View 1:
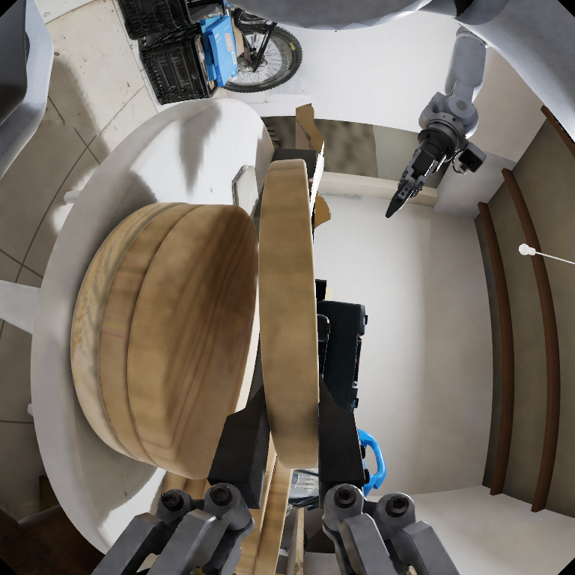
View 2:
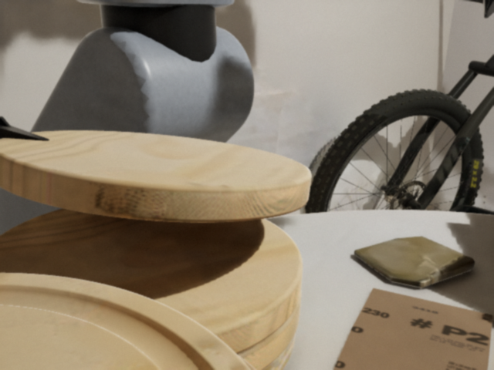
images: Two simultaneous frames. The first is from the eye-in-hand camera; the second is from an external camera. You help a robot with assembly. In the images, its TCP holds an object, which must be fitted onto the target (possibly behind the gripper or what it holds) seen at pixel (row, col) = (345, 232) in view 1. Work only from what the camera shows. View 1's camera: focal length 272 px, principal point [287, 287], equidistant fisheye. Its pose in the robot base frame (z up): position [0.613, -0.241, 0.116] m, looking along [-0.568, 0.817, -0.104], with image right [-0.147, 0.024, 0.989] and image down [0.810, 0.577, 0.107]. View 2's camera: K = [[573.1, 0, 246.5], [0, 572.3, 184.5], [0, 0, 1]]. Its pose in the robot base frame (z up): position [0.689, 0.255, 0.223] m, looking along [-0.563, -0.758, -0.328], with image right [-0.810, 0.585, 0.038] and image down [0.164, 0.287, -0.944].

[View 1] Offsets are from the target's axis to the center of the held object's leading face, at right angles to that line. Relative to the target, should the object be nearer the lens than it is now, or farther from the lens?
Farther

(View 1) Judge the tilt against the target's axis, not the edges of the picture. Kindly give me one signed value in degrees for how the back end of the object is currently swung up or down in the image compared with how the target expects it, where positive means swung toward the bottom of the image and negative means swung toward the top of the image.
-9°

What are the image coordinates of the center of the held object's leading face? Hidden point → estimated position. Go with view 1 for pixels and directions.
[285, 314]

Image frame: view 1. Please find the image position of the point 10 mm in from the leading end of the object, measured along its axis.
[300, 314]

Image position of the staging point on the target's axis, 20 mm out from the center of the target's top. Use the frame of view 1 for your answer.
[258, 349]

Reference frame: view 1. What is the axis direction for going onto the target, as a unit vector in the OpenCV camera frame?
[-0.99, -0.11, 0.10]

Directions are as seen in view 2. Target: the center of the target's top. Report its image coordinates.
[144, 250]

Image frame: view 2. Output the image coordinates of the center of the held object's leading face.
[156, 181]

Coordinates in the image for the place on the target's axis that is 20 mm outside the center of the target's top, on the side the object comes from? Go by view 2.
[143, 222]

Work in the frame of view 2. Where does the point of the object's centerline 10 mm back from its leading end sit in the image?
[157, 166]

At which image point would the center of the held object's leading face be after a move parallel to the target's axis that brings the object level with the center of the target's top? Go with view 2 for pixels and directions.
[157, 232]

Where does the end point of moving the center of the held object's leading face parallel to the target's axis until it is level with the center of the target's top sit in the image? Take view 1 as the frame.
[233, 308]
